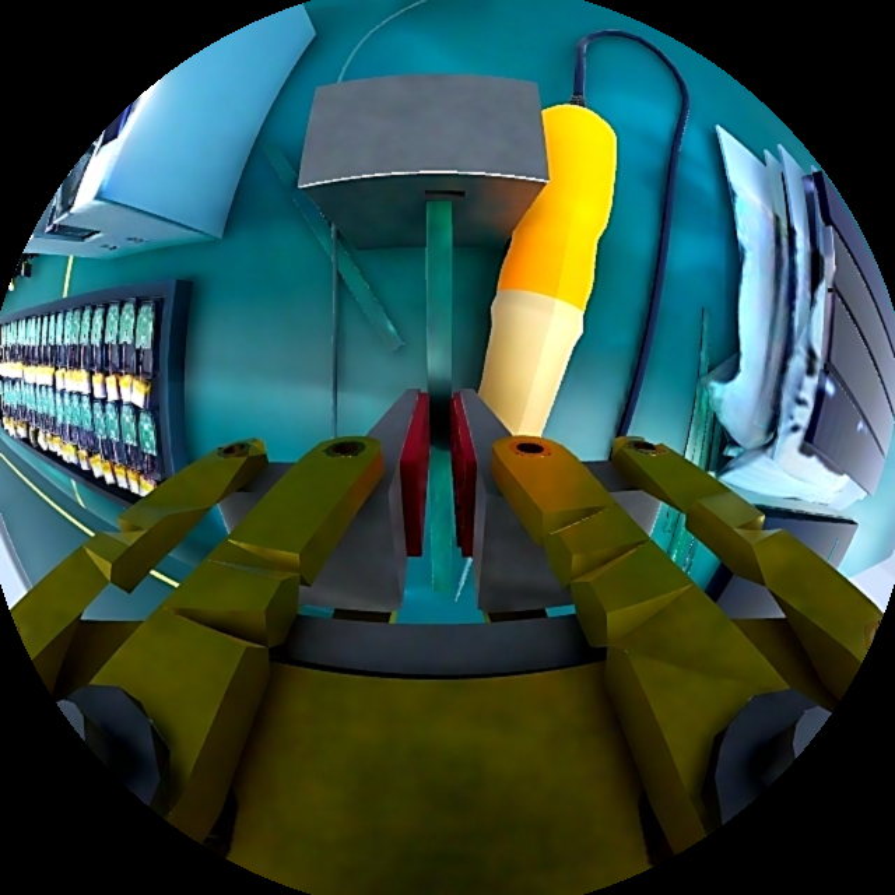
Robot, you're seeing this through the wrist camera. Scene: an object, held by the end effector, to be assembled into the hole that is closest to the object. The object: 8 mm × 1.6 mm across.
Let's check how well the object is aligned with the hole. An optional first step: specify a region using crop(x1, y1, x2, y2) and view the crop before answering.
crop(370, 140, 510, 280)
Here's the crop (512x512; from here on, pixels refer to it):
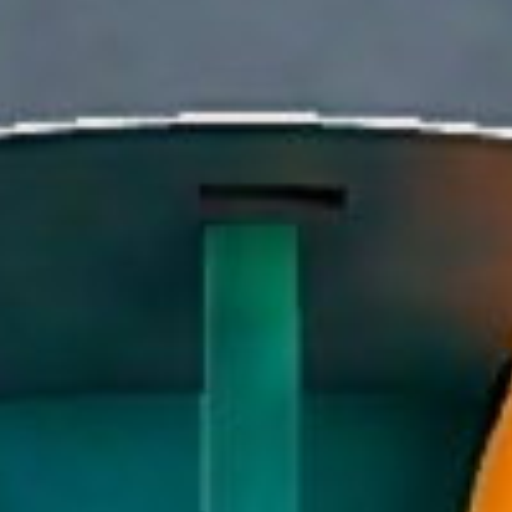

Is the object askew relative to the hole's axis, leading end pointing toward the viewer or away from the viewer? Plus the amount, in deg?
3.0 deg toward

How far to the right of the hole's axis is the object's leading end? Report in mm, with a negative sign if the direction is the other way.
-1.8
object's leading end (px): (251, 225)
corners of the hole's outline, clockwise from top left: (192, 186), (354, 187), (348, 221), (195, 219)

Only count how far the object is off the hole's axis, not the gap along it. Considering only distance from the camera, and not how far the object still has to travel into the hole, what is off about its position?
It is too far from the camera

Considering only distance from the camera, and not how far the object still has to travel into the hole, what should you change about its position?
Move it closer to the camera
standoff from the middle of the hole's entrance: 0.6 mm
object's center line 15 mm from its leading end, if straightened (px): (250, 372)
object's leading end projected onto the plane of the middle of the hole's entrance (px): (251, 219)
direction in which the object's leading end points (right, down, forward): [0.00, -0.93, -0.36]
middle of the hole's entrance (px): (272, 202)
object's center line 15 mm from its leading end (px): (251, 375)
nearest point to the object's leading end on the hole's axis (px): (272, 208)
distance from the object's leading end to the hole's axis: 4.1 mm
